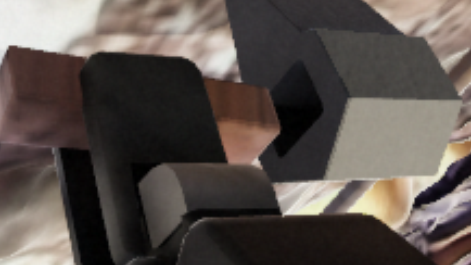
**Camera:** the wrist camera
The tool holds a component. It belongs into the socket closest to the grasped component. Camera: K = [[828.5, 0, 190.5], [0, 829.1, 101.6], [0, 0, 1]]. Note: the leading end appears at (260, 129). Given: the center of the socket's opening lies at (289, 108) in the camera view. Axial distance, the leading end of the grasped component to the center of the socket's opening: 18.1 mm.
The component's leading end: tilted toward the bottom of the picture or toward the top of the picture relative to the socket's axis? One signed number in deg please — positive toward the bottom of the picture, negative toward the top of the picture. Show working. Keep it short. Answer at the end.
Leading end at (260, 129)
50 mm back along its center line: (11, 100)
If it were straight, that would be at (17, 130)
The difference has a component of 29.9 px toward the top of the picture
At about 6.07 px/mm, that's 29.9 / 6.07 = 4.9 mm
Its back end leans asin(4.9 / 50) = 6° that way, so its leading end points toward the bottom of the picture
Answer: 6
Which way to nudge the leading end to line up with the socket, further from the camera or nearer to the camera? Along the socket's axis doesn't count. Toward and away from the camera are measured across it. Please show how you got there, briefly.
Leading end at (260, 129), socket at (289, 108)
Gap along the axis ≈ 18.1 mm
Pushed straight in, it lands at (329, 129)
Its miss has a component of 40.1 px nearer to the camera
Scale that way ≈ 3.1 px/mm
Offset = 40.1 / 3.1 = 12.9 mm
Answer: further
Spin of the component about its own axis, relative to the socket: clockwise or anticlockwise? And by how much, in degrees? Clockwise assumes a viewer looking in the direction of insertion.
clockwise, 3°
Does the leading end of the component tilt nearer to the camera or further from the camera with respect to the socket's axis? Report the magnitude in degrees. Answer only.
nearer, 4°
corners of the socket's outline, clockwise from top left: (300, 56), (326, 109), (280, 160), (256, 108)
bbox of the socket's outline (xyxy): [256, 56, 326, 160]
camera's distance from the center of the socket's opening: 18.4 cm
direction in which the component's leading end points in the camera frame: [0.87, 0.11, 0.47]
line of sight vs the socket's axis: 50°
